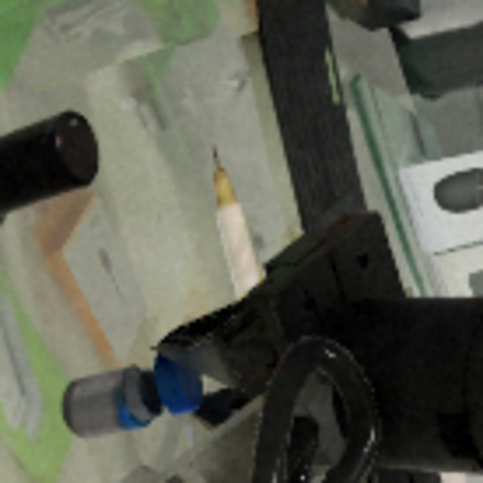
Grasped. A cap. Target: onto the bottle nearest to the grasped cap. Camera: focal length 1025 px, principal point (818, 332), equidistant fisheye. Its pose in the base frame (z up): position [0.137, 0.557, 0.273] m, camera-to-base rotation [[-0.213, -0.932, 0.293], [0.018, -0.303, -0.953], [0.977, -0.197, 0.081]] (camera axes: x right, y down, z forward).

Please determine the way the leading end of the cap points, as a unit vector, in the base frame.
[-0.07, 0.11, -0.99]

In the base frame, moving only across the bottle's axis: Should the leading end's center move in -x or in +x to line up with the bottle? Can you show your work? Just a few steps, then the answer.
Move down in the image ≈ 2.4 mm, along [-0.93, -0.37, 0.00]
Move away from the camera ≈ -1.2 mm, along [0.37, -0.93, 0.00]
x: 2.4 × -0.93 + -1.2 × 0.37 = -2.7 mm
Final answer: -x

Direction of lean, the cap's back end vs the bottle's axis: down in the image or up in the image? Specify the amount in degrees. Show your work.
Leading end at (169, 383)
10 mm back along its center line: (190, 377)
If it were straight, that would be at (189, 378)
The difference has a component of 0.8 px up in the image
At about 2.59 px/mm, that's 0.8 / 2.59 = 0.3 mm
Its back end leans asin(0.3 / 10) = 2° that way, so its leading end points down in the image
Final answer: Up, 2 deg

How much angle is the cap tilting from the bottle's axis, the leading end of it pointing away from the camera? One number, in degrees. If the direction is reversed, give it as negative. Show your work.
If it were straight, the cap would be seen about 59° from end-on
It's seen about 66° from end-on
Its back end leans 66 - 59 = 7° away from the camera, so its leading end points toward the camera
Final answer: -7
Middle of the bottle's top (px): (151, 393)
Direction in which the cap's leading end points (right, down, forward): [-0.95, 0.23, -0.20]
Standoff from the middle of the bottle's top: 8.7 mm
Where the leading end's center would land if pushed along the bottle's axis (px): (152, 387)
